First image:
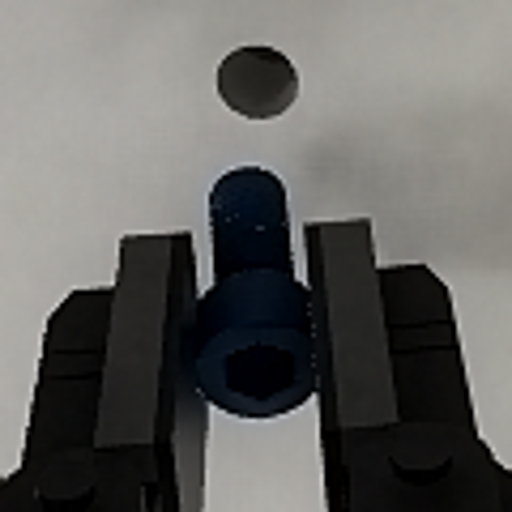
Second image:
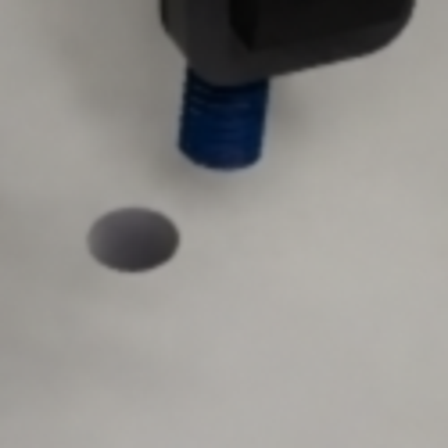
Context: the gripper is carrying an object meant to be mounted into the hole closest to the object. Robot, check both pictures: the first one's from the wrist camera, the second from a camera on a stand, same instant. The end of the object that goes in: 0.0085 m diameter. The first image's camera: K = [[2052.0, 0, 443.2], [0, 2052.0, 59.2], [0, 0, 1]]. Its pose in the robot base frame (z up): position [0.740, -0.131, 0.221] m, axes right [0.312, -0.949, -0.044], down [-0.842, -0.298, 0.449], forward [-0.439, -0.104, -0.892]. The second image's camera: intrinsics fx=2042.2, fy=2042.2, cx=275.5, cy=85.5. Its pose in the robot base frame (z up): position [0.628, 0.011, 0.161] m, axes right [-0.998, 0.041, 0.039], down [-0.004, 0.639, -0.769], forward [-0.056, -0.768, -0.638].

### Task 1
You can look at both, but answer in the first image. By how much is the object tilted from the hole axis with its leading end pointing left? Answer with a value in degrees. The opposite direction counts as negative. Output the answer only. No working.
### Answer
11

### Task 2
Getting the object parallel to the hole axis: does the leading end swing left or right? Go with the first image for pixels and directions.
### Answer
right

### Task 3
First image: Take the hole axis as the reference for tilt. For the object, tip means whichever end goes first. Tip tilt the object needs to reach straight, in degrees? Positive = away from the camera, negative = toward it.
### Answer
+4°

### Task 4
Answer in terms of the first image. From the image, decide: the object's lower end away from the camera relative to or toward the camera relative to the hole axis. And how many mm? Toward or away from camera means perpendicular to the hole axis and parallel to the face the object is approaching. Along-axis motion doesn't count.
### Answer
away, 9 mm

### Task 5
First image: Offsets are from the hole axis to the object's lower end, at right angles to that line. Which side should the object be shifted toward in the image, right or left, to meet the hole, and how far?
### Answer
Left, 2 mm

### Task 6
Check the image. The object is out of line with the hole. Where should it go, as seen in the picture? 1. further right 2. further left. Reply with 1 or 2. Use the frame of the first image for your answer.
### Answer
2
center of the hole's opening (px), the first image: [257, 83]
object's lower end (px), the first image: [247, 194]
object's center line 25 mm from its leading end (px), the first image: [257, 347]
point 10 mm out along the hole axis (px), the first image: [245, 125]
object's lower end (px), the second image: [219, 150]
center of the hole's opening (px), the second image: [132, 238]
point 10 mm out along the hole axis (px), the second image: [132, 163]
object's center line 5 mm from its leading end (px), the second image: [223, 105]
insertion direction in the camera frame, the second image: [-0.04, 0.77, 0.64]
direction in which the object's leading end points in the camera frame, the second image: [-0.09, 0.88, 0.47]
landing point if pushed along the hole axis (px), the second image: [217, 221]
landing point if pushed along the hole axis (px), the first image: [258, 151]
